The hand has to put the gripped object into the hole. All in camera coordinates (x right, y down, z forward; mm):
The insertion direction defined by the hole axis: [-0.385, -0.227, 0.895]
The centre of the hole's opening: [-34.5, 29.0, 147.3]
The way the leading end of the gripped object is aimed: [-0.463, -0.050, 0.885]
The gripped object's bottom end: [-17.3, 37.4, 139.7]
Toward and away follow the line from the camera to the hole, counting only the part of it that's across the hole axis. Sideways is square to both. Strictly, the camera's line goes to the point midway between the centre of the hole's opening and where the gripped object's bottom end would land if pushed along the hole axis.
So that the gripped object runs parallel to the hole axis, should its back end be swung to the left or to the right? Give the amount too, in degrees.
Left, 8°
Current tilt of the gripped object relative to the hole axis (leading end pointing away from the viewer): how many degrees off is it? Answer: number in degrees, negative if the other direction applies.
7
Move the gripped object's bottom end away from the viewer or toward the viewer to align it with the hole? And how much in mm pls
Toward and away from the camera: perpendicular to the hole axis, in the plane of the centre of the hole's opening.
Toward, 10.3 mm
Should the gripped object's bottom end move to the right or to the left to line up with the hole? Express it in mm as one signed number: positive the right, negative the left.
-9.1
